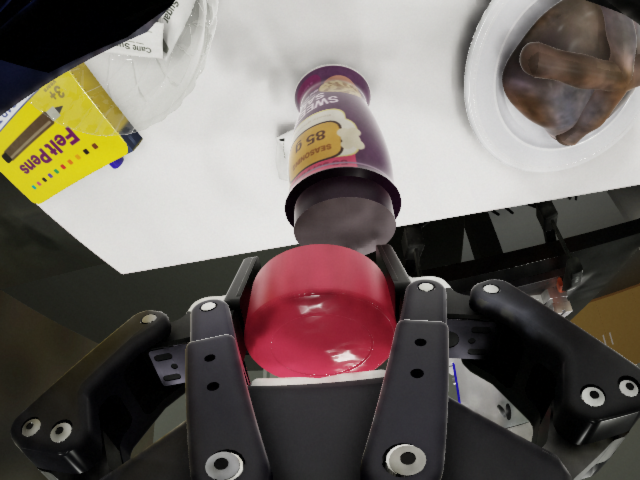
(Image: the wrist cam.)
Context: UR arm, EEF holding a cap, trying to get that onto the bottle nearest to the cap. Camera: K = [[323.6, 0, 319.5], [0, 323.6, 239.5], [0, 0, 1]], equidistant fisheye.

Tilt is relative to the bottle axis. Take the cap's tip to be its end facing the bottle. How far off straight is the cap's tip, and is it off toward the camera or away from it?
21.5°, away from the camera

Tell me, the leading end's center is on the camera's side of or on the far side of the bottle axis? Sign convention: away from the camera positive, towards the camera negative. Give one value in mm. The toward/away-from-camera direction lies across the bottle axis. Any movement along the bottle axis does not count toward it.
0.2
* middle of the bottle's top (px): (345, 231)
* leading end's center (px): (320, 299)
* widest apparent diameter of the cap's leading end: 136 px
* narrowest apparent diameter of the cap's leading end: 98 px
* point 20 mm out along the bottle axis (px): (348, 274)
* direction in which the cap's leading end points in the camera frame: [-0.02, -0.55, 0.83]
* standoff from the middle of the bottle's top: 29.6 mm
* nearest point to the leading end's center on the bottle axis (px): (350, 297)
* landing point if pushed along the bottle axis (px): (318, 233)
